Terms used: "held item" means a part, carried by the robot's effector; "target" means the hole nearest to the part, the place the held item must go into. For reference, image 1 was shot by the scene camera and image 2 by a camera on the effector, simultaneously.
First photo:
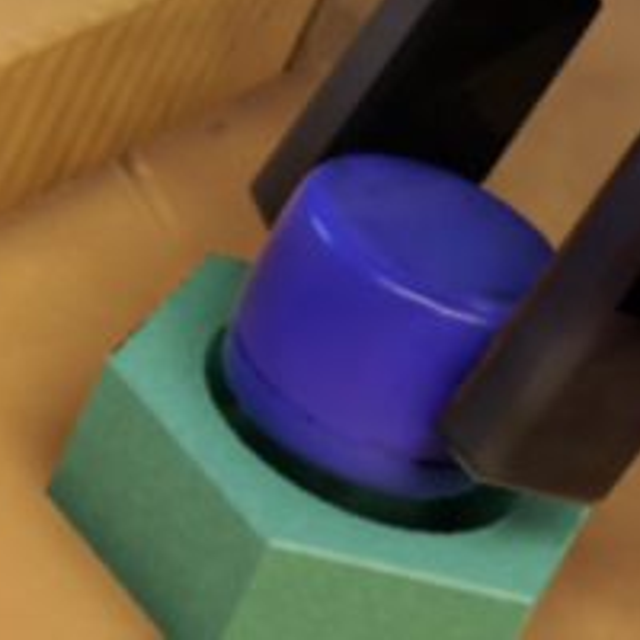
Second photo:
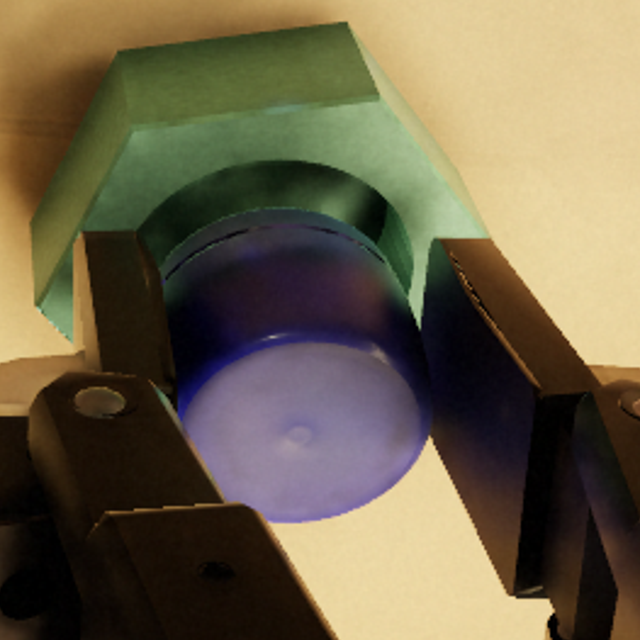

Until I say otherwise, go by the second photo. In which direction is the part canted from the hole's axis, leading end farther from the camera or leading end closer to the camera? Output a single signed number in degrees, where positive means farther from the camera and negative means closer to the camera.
+0.9
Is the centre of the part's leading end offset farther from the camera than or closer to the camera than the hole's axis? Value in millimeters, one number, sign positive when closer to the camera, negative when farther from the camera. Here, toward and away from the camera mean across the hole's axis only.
-2.2
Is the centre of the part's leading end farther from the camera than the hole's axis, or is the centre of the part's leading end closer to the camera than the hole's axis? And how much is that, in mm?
2.2 mm farther
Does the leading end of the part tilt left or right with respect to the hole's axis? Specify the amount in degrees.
1.1 deg right
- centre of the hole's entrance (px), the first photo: [366, 417]
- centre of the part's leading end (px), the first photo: [357, 406]
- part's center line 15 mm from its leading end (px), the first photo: [417, 286]
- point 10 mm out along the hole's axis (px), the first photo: [405, 340]
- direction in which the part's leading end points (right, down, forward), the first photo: [-0.41, 0.81, 0.41]
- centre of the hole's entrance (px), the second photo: [265, 282]
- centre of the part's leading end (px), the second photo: [269, 306]
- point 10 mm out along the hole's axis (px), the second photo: [280, 337]
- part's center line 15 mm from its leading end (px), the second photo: [289, 392]
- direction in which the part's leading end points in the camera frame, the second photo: [0.01, -0.51, 0.86]
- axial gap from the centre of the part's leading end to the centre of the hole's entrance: 1.8 mm
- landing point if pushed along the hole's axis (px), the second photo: [266, 296]
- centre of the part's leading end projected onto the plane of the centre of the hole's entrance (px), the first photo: [350, 420]
